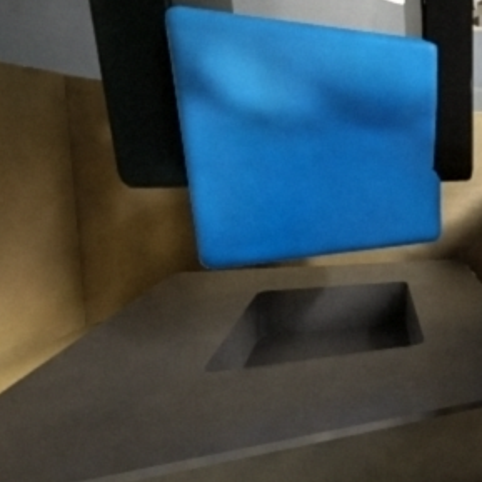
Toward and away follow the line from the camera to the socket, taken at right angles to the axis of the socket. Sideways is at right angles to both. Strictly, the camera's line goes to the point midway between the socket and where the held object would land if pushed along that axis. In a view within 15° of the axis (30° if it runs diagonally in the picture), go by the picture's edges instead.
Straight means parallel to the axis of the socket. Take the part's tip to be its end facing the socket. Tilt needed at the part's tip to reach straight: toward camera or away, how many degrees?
Toward, 2.3°
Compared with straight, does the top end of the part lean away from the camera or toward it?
toward
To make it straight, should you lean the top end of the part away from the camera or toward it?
away
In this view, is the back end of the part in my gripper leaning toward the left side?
Yes
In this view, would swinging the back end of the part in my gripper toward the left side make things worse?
Yes
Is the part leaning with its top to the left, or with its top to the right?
Top to the left
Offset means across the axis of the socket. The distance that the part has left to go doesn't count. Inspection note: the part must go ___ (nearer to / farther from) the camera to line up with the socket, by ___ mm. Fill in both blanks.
Farther from, 5.3 mm
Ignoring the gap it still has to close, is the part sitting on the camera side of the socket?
Yes
